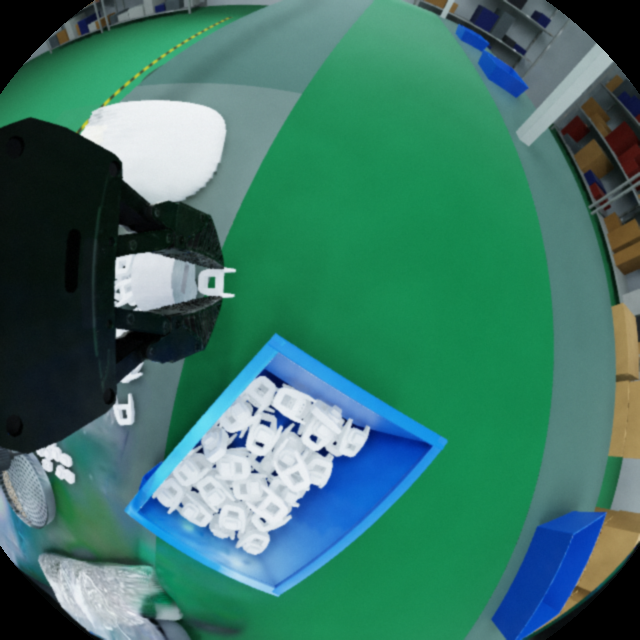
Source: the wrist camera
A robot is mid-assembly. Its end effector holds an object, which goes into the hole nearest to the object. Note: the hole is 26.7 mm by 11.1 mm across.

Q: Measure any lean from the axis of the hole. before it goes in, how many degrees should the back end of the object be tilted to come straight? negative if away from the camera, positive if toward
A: -16°
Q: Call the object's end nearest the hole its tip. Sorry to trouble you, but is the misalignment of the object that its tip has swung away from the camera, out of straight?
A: Yes
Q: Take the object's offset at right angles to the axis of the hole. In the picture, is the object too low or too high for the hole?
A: It's too low in the picture.
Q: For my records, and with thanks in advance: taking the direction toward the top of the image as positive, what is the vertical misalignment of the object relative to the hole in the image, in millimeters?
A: -3.2 mm
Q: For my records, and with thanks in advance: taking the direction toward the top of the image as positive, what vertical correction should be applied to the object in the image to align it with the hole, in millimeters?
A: +3.2 mm
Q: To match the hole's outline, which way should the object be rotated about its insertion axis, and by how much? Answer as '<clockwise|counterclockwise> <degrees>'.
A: clockwise 18
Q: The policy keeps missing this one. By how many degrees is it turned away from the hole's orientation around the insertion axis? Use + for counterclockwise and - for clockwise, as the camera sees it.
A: 18°
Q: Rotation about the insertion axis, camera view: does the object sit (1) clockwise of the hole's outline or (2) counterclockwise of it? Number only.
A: 2
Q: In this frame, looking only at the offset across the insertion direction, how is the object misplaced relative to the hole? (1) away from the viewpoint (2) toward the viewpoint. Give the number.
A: 2
